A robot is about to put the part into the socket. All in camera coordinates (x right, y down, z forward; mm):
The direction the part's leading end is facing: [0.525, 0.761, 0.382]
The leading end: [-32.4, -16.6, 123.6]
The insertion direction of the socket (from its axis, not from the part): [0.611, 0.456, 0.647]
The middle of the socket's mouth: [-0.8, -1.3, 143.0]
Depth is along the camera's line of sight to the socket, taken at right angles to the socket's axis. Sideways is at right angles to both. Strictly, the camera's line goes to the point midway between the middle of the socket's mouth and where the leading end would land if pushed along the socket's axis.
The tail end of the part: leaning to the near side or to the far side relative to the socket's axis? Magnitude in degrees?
Far side, 16°
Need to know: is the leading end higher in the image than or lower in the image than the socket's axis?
Lower
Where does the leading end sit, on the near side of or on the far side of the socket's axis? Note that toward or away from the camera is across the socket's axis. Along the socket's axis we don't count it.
Far side
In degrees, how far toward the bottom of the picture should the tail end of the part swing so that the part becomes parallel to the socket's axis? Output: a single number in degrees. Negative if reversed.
18
